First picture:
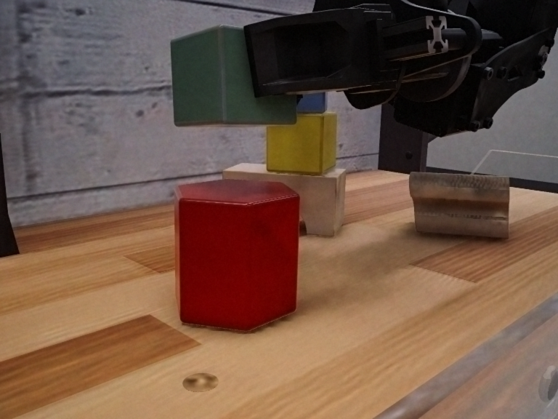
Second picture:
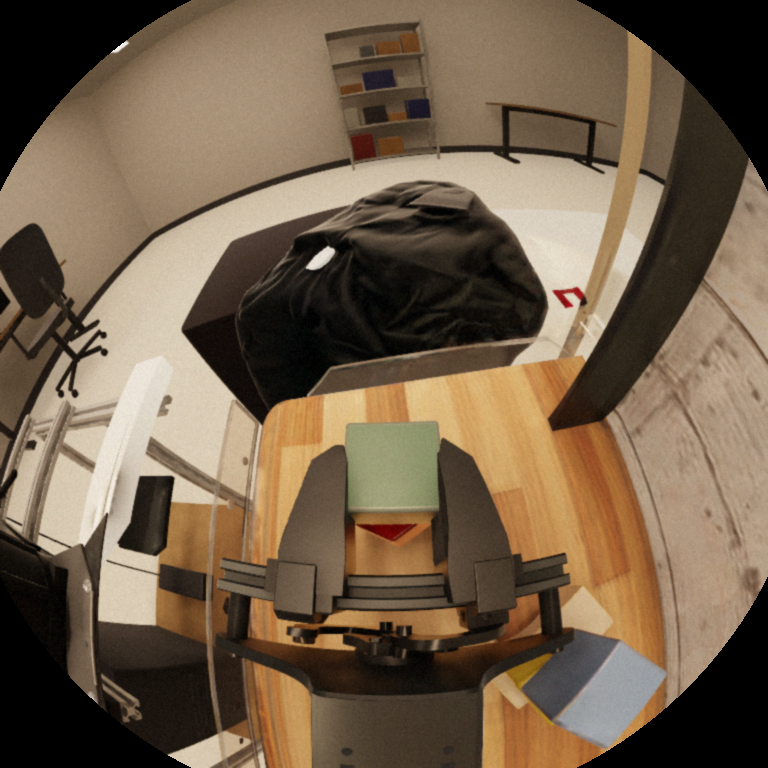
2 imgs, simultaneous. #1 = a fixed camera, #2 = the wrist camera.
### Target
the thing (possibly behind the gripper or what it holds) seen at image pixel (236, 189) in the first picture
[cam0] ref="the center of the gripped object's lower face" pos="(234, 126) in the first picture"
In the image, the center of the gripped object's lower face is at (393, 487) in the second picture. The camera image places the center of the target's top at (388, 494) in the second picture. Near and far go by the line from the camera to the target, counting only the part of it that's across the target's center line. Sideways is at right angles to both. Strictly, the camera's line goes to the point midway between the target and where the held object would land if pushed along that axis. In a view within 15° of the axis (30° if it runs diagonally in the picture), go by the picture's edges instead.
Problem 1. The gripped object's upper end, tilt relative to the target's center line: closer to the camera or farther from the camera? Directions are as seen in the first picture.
Farther

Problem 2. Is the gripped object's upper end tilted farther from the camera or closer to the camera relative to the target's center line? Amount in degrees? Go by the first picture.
Farther, 5.6°

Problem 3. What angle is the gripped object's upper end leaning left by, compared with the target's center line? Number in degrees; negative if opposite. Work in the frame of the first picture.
+1.4

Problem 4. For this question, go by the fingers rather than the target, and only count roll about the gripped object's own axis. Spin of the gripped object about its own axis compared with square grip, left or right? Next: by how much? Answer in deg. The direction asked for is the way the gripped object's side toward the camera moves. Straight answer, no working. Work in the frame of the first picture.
Left, 0.3°

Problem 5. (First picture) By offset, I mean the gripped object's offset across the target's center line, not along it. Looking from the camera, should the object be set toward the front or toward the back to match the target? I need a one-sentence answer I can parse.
It should be set toward the front.

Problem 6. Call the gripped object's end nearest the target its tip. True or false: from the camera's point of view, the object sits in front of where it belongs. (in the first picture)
False
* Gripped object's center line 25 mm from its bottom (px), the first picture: (233, 46)
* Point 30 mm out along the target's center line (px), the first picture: (236, 94)
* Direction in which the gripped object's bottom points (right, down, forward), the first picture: [0.01, 0.99, 0.13]
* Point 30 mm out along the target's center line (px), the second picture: (376, 472)
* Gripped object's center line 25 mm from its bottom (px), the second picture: (391, 467)
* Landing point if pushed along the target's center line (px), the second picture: (399, 499)
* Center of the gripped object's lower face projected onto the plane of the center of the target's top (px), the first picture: (234, 186)
